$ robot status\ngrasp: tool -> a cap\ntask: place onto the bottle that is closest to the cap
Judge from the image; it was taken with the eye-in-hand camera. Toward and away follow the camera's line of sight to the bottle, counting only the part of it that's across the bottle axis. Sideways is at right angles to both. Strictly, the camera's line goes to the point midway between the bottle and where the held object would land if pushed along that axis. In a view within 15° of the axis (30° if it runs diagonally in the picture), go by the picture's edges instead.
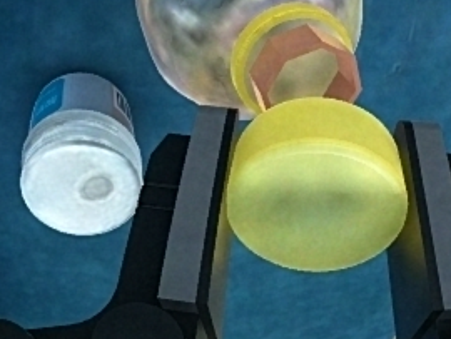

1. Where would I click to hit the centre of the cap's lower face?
(316, 163)

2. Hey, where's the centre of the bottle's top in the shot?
(313, 91)

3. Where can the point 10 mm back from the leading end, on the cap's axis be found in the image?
(316, 201)

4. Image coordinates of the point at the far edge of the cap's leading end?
(349, 215)

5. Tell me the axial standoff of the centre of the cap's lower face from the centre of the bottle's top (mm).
23

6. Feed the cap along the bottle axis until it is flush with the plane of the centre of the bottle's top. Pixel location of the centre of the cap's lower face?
(276, 98)

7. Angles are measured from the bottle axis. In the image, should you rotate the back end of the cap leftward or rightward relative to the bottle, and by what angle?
Rightward, 19°

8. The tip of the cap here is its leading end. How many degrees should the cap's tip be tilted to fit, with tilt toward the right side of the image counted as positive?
-19°

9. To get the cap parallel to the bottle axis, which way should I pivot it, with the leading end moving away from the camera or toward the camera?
Toward

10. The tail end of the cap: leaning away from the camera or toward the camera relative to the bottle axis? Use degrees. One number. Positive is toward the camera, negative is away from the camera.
11

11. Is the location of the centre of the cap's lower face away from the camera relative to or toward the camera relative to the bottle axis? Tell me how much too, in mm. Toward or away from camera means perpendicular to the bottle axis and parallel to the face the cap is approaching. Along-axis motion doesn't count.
4 mm toward

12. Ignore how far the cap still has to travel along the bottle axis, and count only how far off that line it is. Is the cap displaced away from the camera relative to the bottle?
No

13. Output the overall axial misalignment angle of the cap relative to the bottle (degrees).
22
